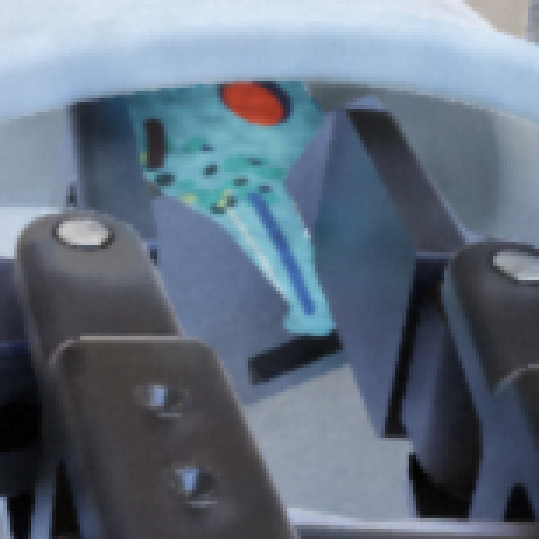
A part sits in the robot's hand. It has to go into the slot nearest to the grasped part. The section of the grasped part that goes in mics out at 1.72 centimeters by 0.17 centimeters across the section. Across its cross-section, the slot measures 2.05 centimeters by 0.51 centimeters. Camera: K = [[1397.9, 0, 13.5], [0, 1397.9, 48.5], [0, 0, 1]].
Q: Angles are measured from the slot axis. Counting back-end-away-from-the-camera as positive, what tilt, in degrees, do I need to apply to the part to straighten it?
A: 4 degrees

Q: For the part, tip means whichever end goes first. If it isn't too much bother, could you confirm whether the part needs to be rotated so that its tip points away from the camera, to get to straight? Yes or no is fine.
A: No

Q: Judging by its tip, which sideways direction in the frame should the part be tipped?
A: Right

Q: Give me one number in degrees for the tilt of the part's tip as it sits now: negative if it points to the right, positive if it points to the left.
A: +6°

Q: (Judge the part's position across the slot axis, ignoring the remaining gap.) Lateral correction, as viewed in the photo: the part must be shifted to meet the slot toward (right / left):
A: Left

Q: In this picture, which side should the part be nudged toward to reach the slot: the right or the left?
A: It should be nudged toward the left.

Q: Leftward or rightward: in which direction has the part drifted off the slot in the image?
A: Rightward
